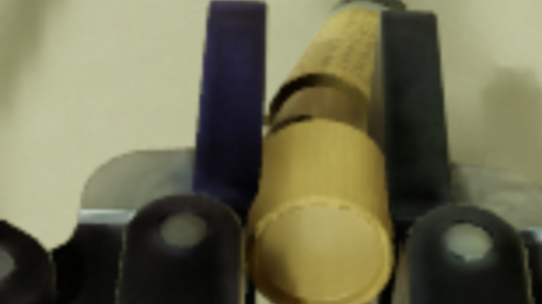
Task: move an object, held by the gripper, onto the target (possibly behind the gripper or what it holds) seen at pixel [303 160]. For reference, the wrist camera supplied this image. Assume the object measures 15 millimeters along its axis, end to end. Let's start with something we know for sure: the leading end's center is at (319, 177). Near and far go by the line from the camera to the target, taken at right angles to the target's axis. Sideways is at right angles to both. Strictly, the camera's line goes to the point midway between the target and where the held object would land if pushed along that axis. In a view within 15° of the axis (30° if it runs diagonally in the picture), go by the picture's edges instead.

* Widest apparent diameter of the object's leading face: 138 px
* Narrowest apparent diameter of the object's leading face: 114 px
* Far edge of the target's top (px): (284, 199)
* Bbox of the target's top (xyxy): [257, 116, 350, 204]
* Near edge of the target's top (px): (323, 120)
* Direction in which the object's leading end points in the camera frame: [0.02, -0.50, 0.87]
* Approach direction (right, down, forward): [0.18, -0.28, 0.94]
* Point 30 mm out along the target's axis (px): (253, 256)
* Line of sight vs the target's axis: 22°
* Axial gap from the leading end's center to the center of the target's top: 0.016 m
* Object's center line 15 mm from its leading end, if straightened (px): (295, 227)
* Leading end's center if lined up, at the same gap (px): (278, 208)
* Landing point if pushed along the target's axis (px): (341, 131)

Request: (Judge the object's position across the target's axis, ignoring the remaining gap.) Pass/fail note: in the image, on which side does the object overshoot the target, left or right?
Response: Right

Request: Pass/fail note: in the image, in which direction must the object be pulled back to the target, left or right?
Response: Left

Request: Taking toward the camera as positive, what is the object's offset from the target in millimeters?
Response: 6 mm

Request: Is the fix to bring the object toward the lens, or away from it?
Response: Away from the lens, 6 mm.

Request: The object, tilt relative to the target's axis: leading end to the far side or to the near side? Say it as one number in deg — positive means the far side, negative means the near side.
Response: -9

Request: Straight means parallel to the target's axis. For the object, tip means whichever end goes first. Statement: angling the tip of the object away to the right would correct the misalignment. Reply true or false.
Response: true

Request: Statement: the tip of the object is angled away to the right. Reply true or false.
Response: false
